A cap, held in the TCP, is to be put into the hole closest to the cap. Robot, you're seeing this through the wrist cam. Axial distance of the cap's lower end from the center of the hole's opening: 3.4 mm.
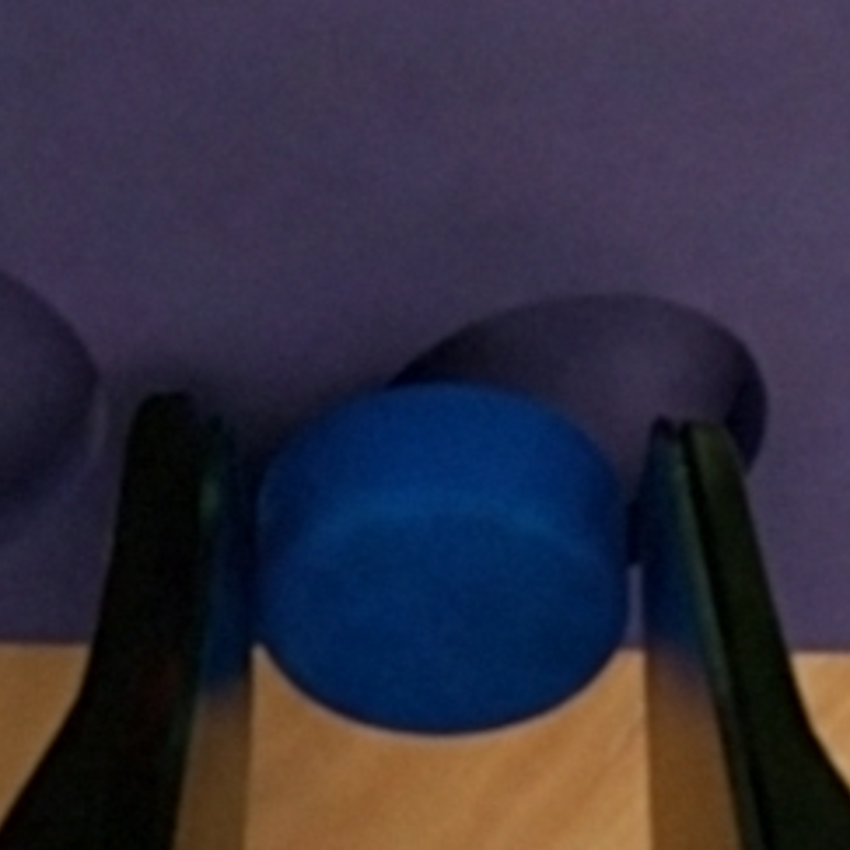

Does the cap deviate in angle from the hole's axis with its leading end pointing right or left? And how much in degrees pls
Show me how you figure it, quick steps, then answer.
Leading end at [441, 520]
10 mm back along its center line: [442, 610]
If it were straight, that would be at [463, 614]
The difference has a component of 18.9 px left
At about 12.61 px/mm, that's 18.9 / 12.61 = 1.5 mm
Its back end leans asin(1.5 / 10) = 9° that way, so its leading end points right
=> Right, 9°
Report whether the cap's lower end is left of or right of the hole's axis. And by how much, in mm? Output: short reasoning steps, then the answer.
Leading end at [441, 520], hole at [560, 455]
Gap along the axis ≈ 3.4 mm
Pushed straight in, it lands at [435, 491]
Its miss has a component of 130.5 px left
Scale that way ≈ 11.82 px/mm
Offset = 130.5 / 11.82 = 11.0 mm
=> Left, 11.0 mm
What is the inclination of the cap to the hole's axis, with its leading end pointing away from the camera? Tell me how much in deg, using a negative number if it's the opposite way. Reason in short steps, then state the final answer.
Leading end at [441, 520]
10 mm back along its center line: [442, 610]
If it were straight, that would be at [463, 614]
The difference has a component of 7.3 px closer to the camera
At about 7.65 px/mm, that's 7.3 / 7.65 = 1.0 mm
Its back end leans asin(1.0 / 10) = 6° that way, so its leading end points farther from the camera
=> 6
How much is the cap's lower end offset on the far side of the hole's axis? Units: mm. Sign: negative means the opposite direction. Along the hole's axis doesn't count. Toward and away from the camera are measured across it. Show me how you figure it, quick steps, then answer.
Leading end at [441, 520], hole at [560, 455]
Gap along the axis ≈ 3.4 mm
Pushed straight in, it lands at [435, 491]
Its miss has a component of 2.4 px farther from the camera
Scale that way ≈ 7.8 px/mm
Offset = 2.4 / 7.8 = 0.3 mm
=> 0.3
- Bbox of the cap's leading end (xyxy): [258, 383, 624, 639]
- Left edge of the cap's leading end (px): [265, 547]
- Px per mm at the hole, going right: 11.8
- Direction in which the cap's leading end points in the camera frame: [-0.03, -0.69, 0.73]
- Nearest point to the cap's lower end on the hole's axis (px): [569, 484]
